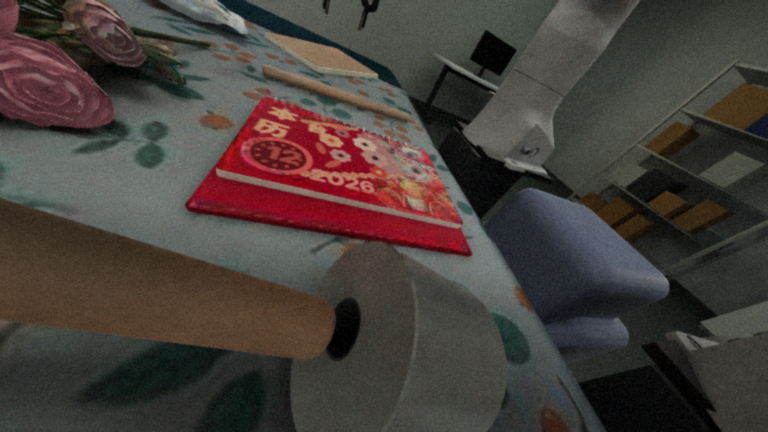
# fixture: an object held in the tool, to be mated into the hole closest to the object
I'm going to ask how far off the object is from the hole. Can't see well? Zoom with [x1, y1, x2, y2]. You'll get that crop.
[70, 52, 450, 432]
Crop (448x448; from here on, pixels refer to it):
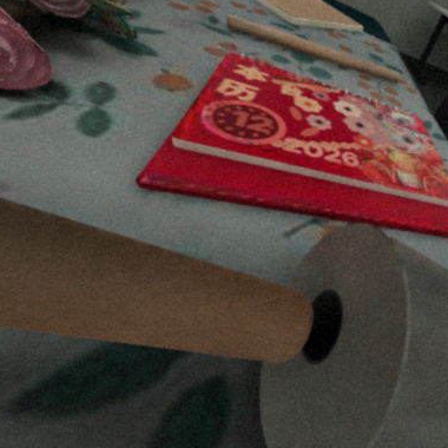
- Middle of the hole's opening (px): [320, 324]
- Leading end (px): [303, 327]
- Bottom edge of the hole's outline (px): [311, 360]
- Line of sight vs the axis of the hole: 56°

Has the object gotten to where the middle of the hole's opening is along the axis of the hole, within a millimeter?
No
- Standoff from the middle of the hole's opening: 7.4 mm
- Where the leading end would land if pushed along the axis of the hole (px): [327, 333]
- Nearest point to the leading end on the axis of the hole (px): [297, 318]
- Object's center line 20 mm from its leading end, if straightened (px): [220, 308]

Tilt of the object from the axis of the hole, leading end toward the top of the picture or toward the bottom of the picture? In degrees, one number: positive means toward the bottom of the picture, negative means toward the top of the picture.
0

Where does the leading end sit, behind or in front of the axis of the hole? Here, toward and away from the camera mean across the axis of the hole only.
In front

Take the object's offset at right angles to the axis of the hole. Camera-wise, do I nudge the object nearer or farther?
farther
